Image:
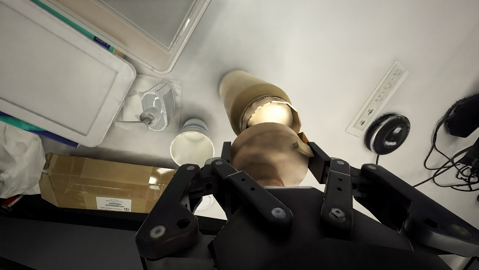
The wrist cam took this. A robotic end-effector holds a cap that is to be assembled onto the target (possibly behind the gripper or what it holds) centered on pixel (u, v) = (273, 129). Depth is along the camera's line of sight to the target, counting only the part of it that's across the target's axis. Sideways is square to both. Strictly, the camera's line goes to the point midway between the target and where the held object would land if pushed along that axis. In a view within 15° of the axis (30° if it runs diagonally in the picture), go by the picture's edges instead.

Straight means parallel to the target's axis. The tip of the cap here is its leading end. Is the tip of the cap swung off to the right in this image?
Yes.
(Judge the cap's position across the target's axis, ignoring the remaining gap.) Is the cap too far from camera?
Yes
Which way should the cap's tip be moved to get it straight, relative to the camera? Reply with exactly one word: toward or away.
toward
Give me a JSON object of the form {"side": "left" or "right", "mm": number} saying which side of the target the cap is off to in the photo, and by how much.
{"side": "left", "mm": 24.0}
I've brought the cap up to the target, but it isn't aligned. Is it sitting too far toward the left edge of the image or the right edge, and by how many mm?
The left edge, 24.0 mm
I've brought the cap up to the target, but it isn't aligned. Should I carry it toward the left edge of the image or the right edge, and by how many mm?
The right edge, 24.0 mm
